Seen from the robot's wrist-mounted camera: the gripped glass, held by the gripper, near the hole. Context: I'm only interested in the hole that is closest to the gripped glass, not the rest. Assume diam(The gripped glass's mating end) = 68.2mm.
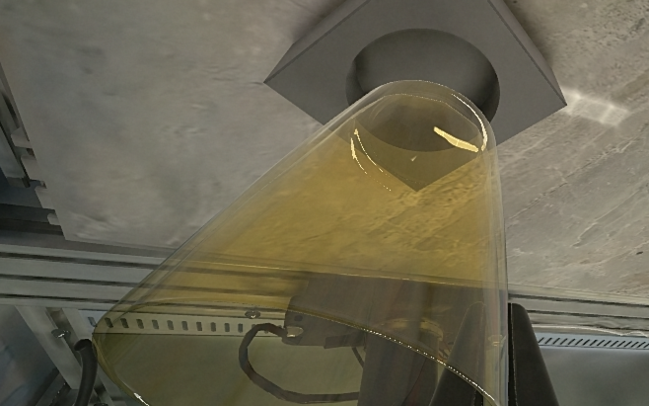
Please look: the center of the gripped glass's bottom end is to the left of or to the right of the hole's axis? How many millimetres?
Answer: 1.5 mm right

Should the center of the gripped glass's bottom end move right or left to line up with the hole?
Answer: Left

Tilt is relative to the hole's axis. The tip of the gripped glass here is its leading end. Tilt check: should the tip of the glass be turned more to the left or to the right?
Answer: left

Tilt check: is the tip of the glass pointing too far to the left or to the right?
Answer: right

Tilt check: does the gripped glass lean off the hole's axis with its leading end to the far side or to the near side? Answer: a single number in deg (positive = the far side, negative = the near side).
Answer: 3

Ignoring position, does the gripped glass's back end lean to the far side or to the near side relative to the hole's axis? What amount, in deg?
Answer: 3° to the near side

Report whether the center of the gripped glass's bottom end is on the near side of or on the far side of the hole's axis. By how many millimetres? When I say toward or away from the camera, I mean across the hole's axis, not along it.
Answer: 7.3 mm to the far side

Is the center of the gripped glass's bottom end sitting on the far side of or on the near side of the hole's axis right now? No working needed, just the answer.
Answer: Far side

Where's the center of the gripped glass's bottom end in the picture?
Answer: [424, 141]

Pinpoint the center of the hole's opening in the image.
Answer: [425, 97]

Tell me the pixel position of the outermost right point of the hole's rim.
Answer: [498, 104]

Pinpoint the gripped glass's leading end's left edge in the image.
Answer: [353, 127]

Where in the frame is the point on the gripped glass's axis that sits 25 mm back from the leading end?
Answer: [406, 184]

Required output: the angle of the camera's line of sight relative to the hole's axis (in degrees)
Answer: 36

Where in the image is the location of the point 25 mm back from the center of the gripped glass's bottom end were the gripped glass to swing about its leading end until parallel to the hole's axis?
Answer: [420, 188]

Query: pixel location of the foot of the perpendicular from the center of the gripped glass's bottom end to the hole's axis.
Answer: [422, 128]

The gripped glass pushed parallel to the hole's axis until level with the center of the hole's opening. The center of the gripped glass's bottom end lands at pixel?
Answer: [427, 110]
